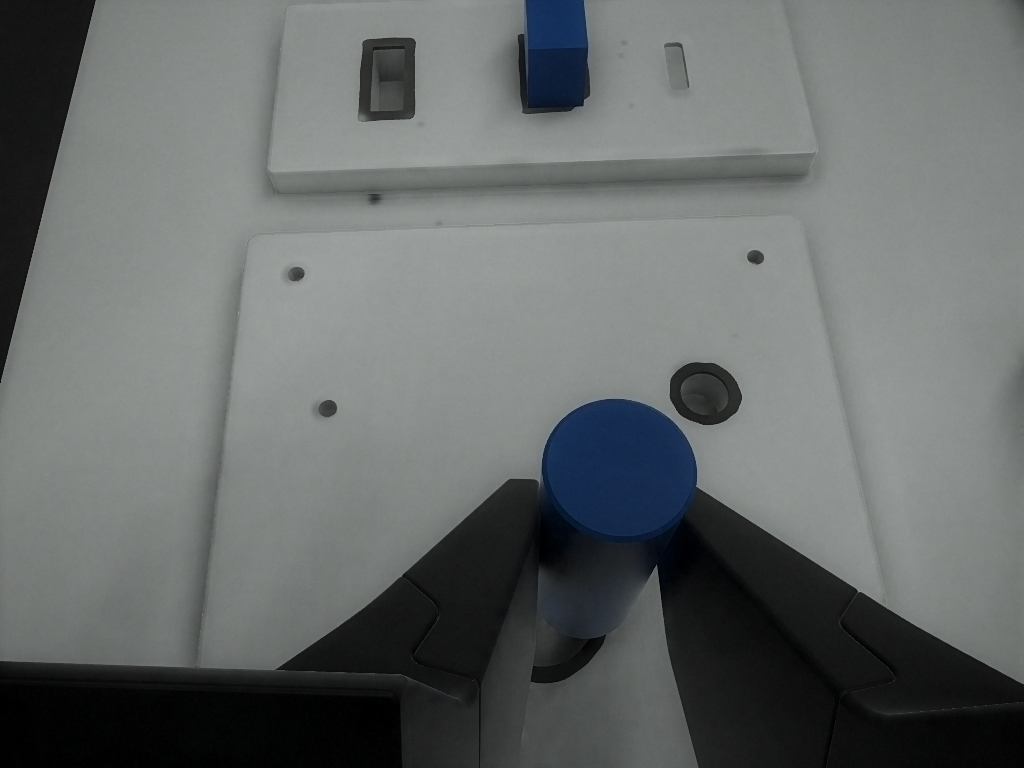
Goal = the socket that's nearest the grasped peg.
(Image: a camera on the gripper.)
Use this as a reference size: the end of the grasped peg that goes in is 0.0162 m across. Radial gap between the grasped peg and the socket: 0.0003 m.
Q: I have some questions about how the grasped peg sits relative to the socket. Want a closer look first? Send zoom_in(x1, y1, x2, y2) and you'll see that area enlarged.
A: zoom_in(390, 400, 730, 740)
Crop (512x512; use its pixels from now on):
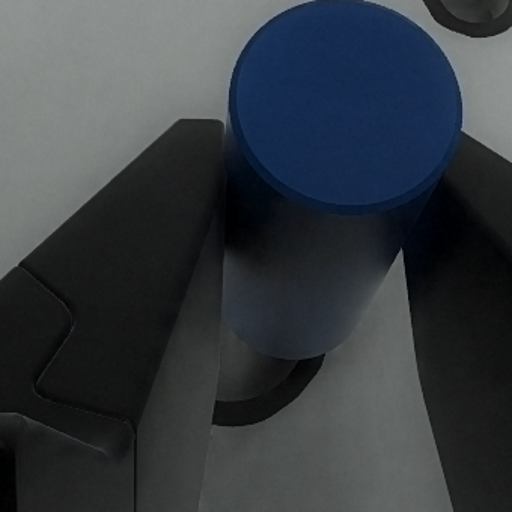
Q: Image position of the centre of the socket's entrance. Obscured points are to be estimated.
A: (228, 318)
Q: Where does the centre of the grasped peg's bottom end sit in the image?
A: (290, 280)
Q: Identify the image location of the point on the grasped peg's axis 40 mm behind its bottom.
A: (330, 146)
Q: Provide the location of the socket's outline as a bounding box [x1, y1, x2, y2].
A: [149, 240, 307, 401]
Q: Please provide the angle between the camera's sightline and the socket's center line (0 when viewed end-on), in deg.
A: 11 degrees
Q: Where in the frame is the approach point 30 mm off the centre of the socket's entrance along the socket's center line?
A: (234, 252)
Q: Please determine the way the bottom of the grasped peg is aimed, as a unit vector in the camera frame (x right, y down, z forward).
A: [0.00, 0.46, 0.89]
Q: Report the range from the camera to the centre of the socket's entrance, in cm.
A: 14.3 cm
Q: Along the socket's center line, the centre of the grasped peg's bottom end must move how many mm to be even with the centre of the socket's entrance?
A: Can't tell exactly when looking along the axis: probably 0 to 11 mm. A side view would help.
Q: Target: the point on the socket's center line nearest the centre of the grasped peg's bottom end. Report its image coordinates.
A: (230, 304)
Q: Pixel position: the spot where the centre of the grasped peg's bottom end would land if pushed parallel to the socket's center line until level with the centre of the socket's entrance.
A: (286, 295)
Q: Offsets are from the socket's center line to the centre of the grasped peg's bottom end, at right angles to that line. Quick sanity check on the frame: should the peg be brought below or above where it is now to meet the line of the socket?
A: Below
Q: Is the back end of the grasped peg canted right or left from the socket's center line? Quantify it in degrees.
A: right, 1 degree
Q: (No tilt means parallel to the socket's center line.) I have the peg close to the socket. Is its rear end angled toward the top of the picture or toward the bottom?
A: Top
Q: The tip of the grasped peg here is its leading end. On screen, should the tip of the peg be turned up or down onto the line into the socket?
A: up
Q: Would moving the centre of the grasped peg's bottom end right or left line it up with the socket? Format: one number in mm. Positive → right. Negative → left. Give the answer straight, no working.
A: -6.3
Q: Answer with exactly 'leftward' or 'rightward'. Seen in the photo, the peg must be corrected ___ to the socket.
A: leftward
